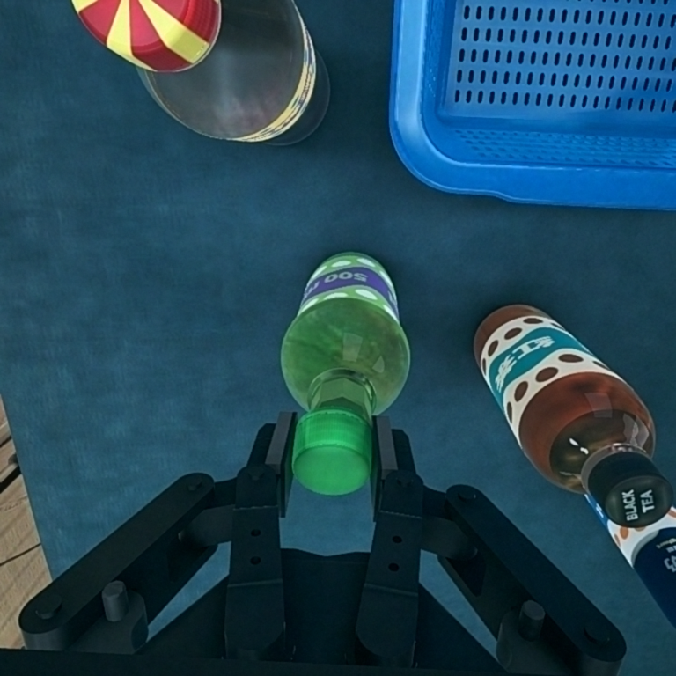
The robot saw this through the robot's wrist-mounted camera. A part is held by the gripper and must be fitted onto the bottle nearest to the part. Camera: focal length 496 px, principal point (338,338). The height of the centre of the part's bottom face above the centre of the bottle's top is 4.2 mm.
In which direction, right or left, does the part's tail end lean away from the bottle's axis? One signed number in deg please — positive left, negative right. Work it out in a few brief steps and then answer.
Leading end at (333,434)
10 mm back along its center line: (332,453)
If it were straight, that would be at (332,448)
The difference has a component of 0.6 px right
At about 2.65 px/mm, that's 0.6 / 2.65 = 0.2 mm
Its tail end leans asin(0.2 / 10) = 1° that way, so its leading end points left
Answer: -1
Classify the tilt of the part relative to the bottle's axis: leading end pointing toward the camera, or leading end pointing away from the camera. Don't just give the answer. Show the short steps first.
Leading end at (333,434)
10 mm back along its center line: (332,453)
If it were straight, that would be at (332,448)
The difference has a component of 5.5 px away from the camera
At about 2.26 px/mm, that's 5.5 / 2.26 = 2.4 mm
Its tail end leans asin(2.4 / 10) = 14° that way, so its leading end points toward the camera
Answer: toward
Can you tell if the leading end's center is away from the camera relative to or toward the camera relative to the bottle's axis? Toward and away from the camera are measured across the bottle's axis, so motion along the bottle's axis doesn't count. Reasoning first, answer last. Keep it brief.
Leading end at (333,434), bottle at (340,421)
Gap along the axis ≈ 4.2 mm
Pushed straight on, it lands at (334,428)
Its miss has a component of 8.0 px away from the camera
Scale that way ≈ 2.17 px/mm
Offset = 8.0 / 2.17 = 3.7 mm
Answer: away
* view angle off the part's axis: 46°
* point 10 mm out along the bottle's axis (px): (338,434)
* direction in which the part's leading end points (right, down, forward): [0.04, -0.57, 0.82]
